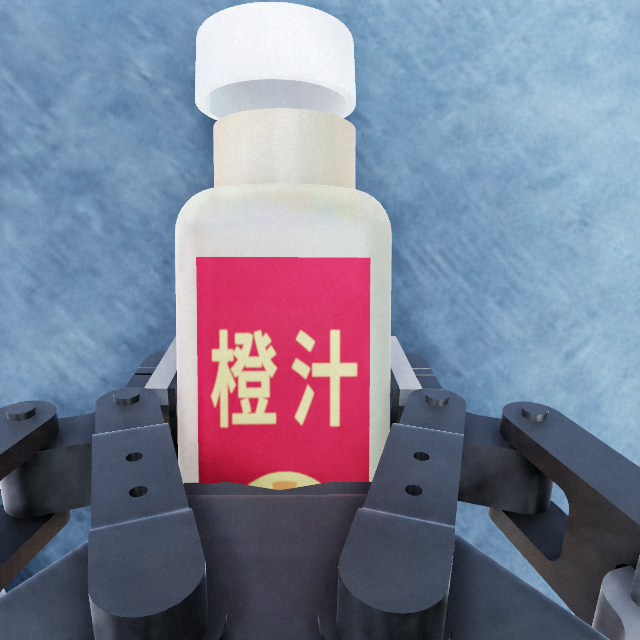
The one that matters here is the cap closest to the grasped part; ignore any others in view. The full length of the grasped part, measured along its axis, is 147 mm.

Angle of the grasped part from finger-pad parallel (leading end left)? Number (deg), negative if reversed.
1

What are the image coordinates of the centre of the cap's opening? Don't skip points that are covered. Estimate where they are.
[276, 106]

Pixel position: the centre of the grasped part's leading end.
[285, 131]

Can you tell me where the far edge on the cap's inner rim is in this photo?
[277, 128]

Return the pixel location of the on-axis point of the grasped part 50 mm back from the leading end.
[285, 331]

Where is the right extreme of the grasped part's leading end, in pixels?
[354, 132]

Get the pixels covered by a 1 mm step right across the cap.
4.0

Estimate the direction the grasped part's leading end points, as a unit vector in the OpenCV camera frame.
[0.00, -1.00, -0.06]

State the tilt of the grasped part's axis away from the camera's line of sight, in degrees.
74°

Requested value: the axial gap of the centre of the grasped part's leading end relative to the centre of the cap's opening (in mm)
6.0 mm

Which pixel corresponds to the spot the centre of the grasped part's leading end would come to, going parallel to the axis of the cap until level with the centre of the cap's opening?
[284, 106]

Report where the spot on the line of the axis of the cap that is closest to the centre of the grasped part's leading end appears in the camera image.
[276, 131]
